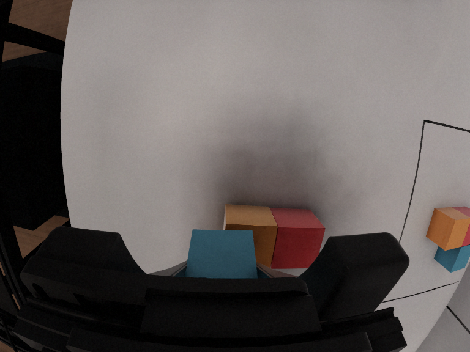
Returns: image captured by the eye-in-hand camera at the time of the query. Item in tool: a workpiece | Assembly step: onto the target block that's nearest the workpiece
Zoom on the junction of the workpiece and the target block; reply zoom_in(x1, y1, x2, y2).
zoom_in(140, 120, 310, 290)
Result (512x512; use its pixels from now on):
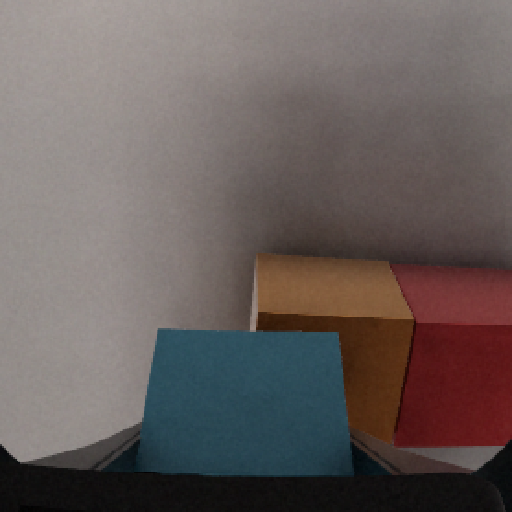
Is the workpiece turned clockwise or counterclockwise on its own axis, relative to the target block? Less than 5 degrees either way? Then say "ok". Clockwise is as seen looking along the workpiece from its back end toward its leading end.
ok
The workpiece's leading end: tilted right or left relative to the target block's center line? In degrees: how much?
Right, 2 degrees
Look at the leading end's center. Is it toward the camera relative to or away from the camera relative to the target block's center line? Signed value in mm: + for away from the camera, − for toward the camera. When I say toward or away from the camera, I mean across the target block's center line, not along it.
-9
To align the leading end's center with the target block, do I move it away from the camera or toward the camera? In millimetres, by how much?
Away, 9 mm
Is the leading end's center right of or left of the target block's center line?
Left
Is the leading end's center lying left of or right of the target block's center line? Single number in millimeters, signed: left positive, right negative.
+20
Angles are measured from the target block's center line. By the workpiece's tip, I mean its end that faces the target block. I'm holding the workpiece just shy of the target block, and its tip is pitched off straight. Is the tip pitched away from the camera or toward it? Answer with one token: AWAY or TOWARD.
TOWARD
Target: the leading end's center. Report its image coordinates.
x=247, y=392
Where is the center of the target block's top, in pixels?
x=328, y=383
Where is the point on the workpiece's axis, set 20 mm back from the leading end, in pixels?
x=246, y=457
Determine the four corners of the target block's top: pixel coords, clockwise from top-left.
x=256, y=310, x=415, y=318, x=392, y=446, x=246, y=441
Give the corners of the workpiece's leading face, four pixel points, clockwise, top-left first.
x=157, y=327, x=338, y=331, x=325, y=444, x=169, y=441
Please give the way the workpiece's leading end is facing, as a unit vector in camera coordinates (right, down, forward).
[-0.02, -0.49, 0.87]
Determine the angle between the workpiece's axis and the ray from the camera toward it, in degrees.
47 degrees
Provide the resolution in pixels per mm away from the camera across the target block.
3.2
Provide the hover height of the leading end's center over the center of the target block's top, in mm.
15 mm
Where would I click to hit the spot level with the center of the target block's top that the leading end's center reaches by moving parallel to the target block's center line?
x=247, y=360
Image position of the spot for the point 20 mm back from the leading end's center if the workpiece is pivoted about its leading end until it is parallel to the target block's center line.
x=247, y=441
